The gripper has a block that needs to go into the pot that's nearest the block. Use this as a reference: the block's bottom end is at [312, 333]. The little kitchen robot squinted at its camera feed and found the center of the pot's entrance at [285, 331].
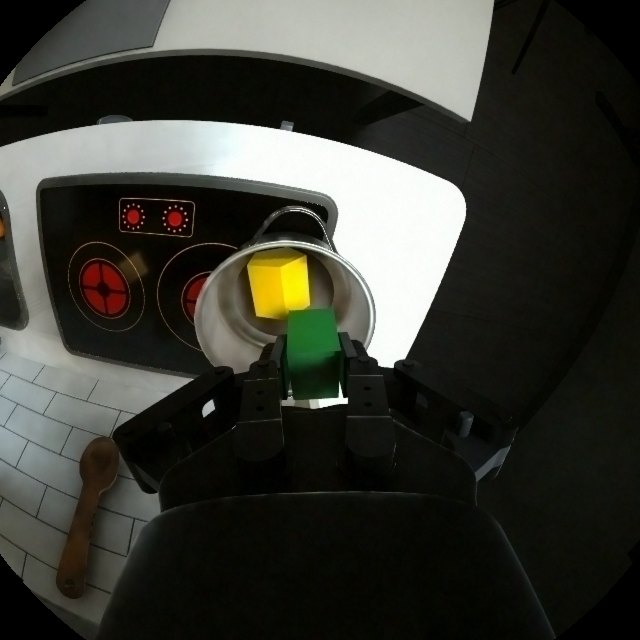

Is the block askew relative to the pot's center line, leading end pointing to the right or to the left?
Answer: right
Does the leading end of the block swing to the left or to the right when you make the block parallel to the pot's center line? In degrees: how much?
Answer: 4° left
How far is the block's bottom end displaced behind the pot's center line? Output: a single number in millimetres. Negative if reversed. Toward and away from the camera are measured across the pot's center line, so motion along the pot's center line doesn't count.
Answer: -1.2
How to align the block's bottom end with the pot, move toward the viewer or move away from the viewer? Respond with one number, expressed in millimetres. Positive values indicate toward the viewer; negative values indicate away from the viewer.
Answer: -1.2
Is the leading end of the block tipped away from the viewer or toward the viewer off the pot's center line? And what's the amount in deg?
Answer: 4° toward
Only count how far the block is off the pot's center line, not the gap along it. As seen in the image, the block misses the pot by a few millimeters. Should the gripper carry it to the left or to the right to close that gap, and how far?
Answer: To the left, 16.8 mm
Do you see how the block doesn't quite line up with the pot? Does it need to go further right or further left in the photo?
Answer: It needs to go further left.
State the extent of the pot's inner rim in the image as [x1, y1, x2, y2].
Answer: [198, 246, 371, 391]
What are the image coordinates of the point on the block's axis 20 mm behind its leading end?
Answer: [313, 355]
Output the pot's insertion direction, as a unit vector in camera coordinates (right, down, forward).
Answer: [-0.13, -0.54, 0.84]
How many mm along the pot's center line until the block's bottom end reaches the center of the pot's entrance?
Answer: 7.2 mm
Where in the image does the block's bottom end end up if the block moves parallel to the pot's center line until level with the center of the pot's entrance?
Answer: [311, 327]
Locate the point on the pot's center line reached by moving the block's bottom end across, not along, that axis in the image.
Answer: [286, 338]
